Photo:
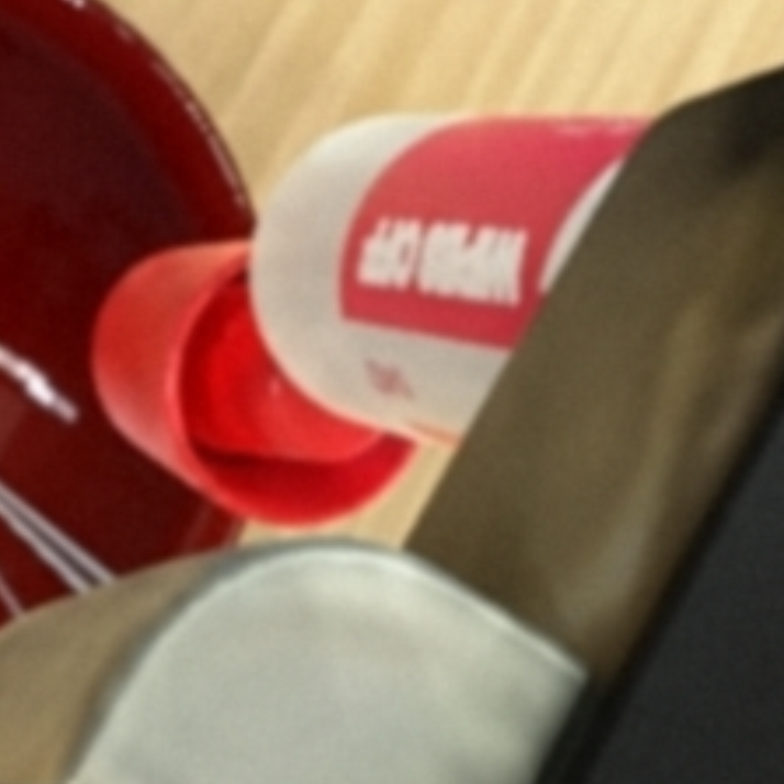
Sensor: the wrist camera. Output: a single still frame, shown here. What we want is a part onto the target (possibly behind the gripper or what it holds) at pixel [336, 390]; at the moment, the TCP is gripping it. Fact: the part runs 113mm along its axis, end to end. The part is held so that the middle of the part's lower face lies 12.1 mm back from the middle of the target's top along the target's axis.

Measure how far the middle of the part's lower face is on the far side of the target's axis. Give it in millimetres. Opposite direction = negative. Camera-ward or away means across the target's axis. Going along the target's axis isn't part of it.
-2.5
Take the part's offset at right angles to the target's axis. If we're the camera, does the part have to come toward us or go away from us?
away from us
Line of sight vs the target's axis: 22°
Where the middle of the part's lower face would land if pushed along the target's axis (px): [318, 262]
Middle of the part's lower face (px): [393, 270]
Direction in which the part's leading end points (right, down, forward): [-0.33, -0.05, 0.94]
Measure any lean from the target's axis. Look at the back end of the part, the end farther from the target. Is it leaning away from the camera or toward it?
Toward it
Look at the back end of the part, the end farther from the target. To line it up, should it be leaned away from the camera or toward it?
Away
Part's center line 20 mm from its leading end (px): [517, 287]
